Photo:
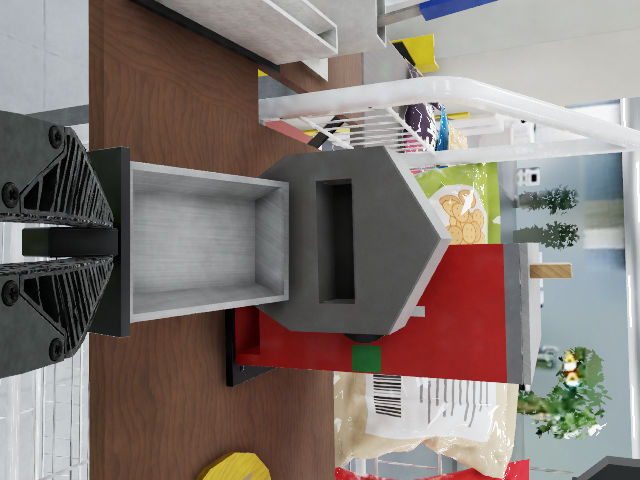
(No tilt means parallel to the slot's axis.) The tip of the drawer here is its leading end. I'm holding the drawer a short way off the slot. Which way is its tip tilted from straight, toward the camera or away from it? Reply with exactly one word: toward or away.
toward
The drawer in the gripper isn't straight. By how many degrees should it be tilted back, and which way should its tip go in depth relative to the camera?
11.7°, tip away from the camera
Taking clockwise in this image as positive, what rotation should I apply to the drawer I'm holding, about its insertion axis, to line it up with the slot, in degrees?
-1.7°
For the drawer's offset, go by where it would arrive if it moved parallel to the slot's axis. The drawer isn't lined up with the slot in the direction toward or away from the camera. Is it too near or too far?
Too far
